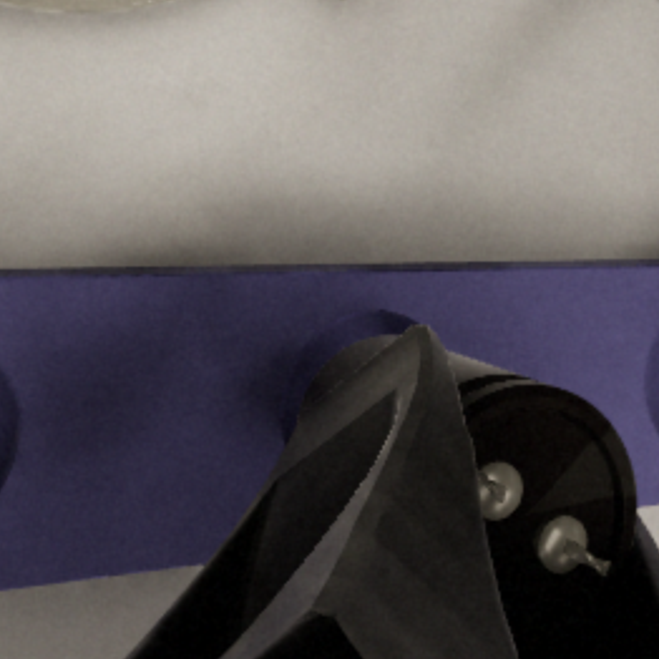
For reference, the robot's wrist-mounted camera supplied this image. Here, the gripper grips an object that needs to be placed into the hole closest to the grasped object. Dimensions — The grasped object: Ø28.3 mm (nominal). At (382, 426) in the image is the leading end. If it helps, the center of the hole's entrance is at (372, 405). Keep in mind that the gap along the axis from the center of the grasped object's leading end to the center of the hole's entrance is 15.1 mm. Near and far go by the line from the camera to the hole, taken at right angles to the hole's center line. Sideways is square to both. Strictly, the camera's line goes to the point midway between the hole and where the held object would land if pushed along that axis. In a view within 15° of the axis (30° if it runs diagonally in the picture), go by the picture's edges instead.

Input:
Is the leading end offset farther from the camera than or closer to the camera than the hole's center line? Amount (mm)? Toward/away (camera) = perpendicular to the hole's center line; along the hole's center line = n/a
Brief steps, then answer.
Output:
Leading end at (382, 426), hole at (372, 405)
Gap along the axis ≈ 15.1 mm
Pushed straight in, it lands at (350, 408)
Its miss has a component of 17.4 px closer to the camera
Scale that way ≈ 5.43 px/mm
Offset = 17.4 / 5.43 = 3.2 mm
=> 3.2 mm closer

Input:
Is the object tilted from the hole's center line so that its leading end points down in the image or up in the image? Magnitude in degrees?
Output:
1 degree up

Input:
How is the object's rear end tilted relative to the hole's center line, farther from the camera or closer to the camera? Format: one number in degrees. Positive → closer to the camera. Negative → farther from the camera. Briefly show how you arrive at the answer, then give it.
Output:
Leading end at (382, 426)
50 mm back along its center line: (534, 520)
If it were straight, that would be at (545, 518)
The difference has a component of 8.7 px closer to the camera
At about 8.0 px/mm, that's 8.7 / 8.0 = 1.1 mm
Its rear end leans asin(1.1 / 50) = 1° that way, so its leading end points farther from the camera
=> +1
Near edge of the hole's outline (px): (293, 362)
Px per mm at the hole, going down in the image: 6.0
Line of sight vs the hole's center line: 23 degrees
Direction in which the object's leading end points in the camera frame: [-0.36, 0.08, 0.93]
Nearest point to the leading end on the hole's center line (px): (405, 422)
